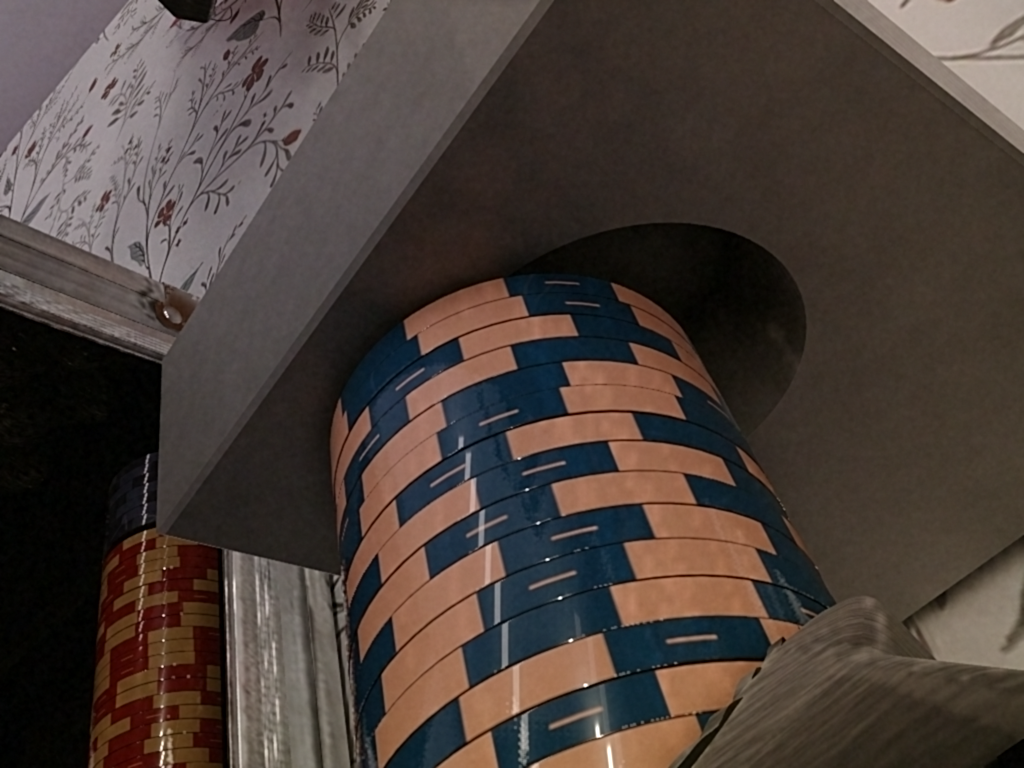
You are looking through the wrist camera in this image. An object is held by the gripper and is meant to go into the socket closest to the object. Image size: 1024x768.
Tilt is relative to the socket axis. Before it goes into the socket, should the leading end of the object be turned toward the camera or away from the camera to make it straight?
toward

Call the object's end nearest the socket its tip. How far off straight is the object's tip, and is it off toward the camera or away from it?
6.9°, away from the camera

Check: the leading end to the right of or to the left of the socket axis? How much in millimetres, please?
left, 12 mm

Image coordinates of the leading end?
[522, 435]

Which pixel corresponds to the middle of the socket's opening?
[621, 381]

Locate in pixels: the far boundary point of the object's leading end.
[569, 552]

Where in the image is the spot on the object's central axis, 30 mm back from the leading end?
[594, 670]

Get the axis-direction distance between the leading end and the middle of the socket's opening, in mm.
3 mm

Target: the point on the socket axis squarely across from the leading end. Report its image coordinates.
[630, 403]

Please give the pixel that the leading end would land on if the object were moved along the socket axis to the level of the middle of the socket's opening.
[516, 412]
